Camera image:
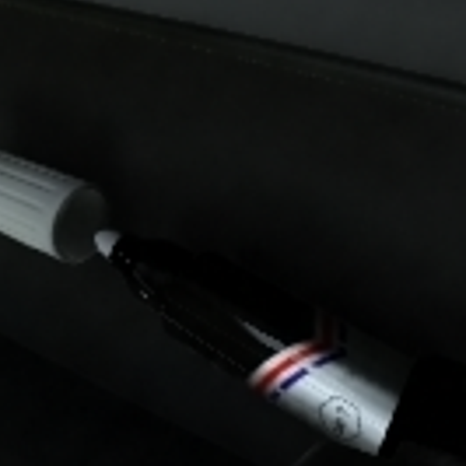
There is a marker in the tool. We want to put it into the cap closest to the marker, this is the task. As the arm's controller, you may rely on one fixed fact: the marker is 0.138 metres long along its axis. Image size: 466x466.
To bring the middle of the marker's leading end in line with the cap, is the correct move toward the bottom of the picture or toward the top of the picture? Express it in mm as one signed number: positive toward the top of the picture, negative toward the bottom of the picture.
+0.7

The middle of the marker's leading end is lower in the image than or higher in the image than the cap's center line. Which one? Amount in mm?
0.7 mm lower

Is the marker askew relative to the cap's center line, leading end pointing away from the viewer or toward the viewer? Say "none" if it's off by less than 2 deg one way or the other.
toward

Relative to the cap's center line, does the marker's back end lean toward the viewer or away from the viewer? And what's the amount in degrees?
4.5 deg away

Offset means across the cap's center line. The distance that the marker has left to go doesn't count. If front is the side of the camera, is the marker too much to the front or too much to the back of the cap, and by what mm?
Too much to the back, 1.6 mm.

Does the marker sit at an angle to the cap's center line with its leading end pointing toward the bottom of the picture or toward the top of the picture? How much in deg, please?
7.9 deg up

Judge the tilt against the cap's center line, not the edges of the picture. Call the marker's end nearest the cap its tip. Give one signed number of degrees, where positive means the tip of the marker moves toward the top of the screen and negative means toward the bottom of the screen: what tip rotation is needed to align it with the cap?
-7.9

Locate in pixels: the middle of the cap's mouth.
(83, 224)

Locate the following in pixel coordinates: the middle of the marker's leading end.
(97, 234)

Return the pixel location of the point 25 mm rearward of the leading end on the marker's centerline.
(213, 305)

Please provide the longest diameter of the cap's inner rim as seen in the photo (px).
71

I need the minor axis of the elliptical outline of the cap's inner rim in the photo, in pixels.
46

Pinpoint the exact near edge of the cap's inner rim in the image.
(61, 215)

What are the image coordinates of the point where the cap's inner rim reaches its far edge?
(104, 233)

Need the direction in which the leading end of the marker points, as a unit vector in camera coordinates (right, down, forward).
[-0.77, -0.38, 0.51]

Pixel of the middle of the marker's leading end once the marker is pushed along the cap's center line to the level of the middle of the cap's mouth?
(87, 230)

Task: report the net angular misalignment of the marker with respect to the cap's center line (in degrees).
9.0
